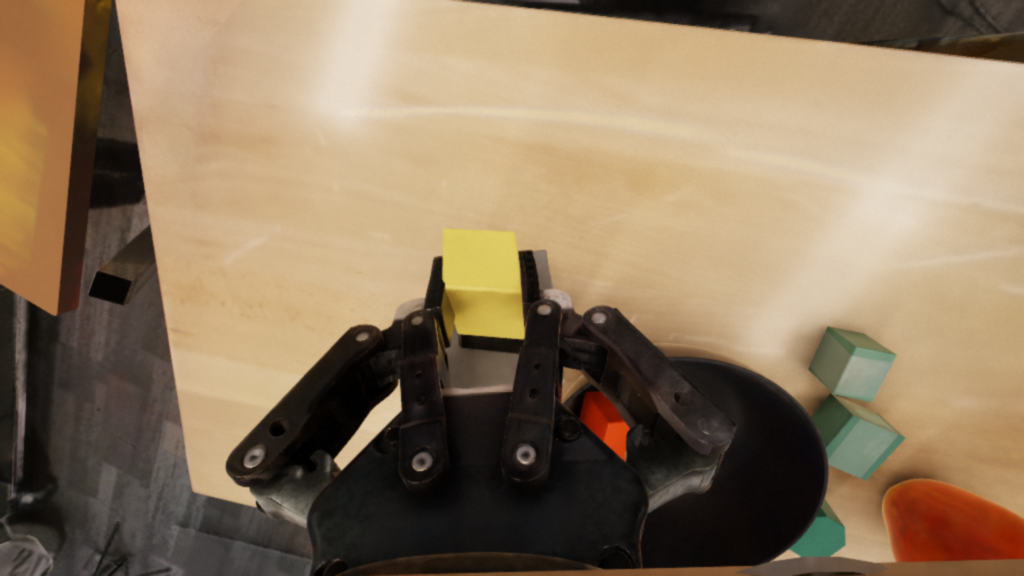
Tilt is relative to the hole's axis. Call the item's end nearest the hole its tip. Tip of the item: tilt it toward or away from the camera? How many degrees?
Away, 11°
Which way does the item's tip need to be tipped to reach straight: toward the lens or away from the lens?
Away from the lens, by 11°.
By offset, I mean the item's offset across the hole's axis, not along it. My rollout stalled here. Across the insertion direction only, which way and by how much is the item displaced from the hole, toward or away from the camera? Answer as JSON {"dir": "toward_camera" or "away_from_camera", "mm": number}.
{"dir": "away_from_camera", "mm": 3.4}
